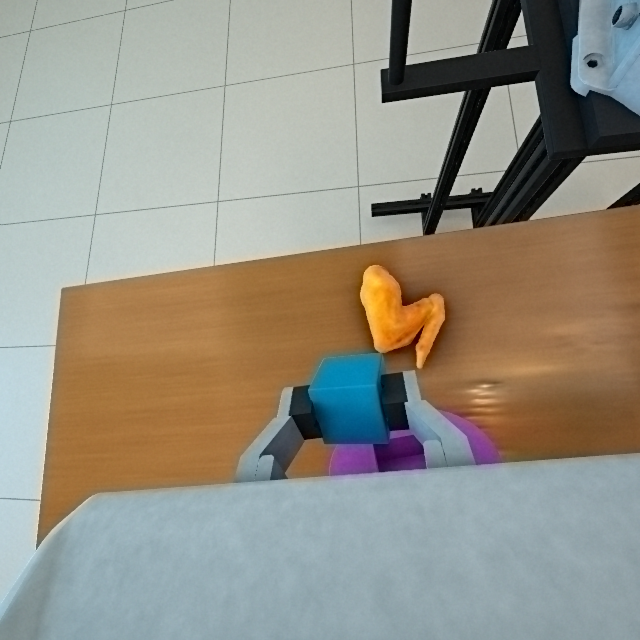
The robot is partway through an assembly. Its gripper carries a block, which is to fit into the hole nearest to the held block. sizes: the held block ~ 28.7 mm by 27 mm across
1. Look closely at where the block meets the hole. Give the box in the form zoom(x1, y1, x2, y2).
zoom(260, 340, 500, 580)
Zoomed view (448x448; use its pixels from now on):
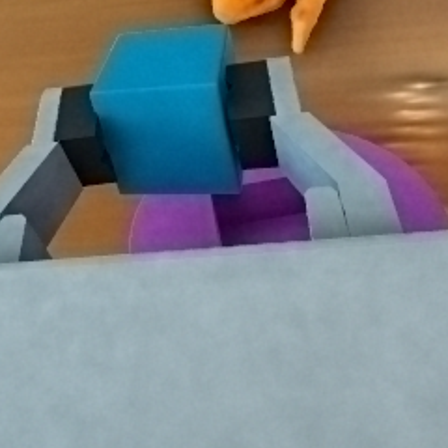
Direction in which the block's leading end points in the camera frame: [0.24, 0.91, 0.32]
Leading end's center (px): [187, 156]

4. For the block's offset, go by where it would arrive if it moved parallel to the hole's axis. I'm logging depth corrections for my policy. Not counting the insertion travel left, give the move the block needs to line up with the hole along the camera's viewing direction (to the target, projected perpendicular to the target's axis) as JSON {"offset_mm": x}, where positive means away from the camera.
{"offset_mm": 2.0}

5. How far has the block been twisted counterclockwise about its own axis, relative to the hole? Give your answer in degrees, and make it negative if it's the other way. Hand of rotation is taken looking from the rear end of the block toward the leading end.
-13.1

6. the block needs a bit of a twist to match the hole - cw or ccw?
ccw
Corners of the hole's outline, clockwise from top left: [209, 190], [323, 170], [362, 259], [225, 280]
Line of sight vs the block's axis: 52.2 degrees
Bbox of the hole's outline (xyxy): [209, 170, 362, 280]
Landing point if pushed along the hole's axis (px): [207, 239]
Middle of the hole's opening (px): [278, 221]
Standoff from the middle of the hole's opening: 26.9 mm

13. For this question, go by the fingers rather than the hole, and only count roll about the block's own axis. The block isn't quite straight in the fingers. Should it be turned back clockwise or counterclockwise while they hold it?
It should be turned back counterclockwise, 6.7 degrees.

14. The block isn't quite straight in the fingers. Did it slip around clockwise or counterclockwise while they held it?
It slipped around clockwise, 6.7 degrees.
